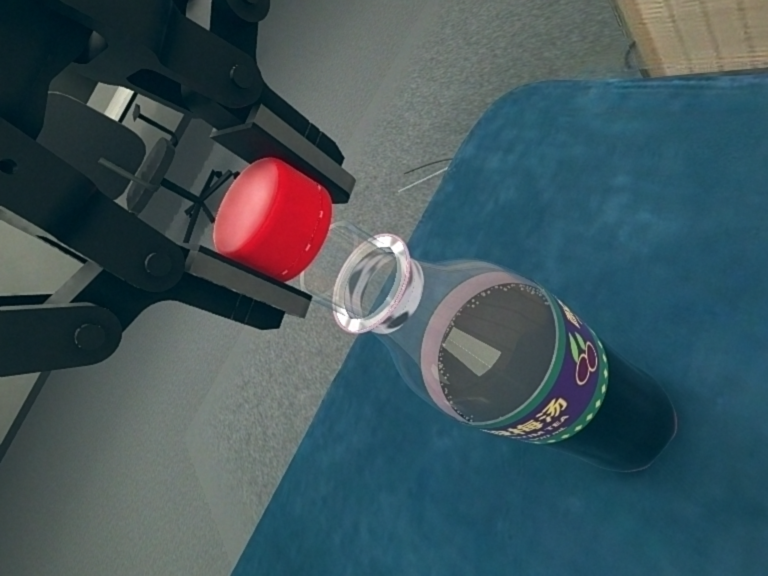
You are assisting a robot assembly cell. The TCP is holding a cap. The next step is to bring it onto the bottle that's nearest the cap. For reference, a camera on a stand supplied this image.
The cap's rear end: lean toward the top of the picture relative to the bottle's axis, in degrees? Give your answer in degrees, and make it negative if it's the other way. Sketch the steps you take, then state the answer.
Leading end at (294, 232)
10 mm back along its center line: (265, 217)
If it were straight, that would be at (264, 216)
The difference has a component of 0.3 px toward the bottom of the picture
At about 3.71 px/mm, that's 0.3 / 3.71 = 0.1 mm
Its rear end leans asin(0.1 / 10) = 1° that way, so its leading end points toward the top of the picture
Final answer: -1
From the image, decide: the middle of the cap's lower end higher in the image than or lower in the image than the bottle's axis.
higher
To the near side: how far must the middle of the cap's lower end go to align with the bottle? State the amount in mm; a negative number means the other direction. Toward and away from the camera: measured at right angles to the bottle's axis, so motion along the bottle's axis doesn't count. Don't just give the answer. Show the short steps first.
Leading end at (294, 232), bottle at (327, 259)
Gap along the axis ≈ 9.8 mm
Pushed straight on, it lands at (320, 247)
Its miss has a component of 12.0 px to the far side
Scale that way ≈ 1.77 px/mm
Offset = 12.0 / 1.77 = 6.8 mm
Final answer: +6.8
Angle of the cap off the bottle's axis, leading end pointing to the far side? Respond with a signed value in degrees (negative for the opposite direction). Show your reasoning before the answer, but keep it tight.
Leading end at (294, 232)
10 mm back along its center line: (265, 217)
If it were straight, that would be at (264, 216)
The difference has a component of 1.3 px to the near side
At about 1.49 px/mm, that's 1.3 / 1.49 = 0.9 mm
Its rear end leans asin(0.9 / 10) = 5° that way, so its leading end points to the far side
Final answer: +5
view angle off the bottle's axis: 59 deg
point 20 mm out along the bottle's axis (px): (269, 227)
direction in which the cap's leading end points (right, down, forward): [0.63, 0.34, 0.69]
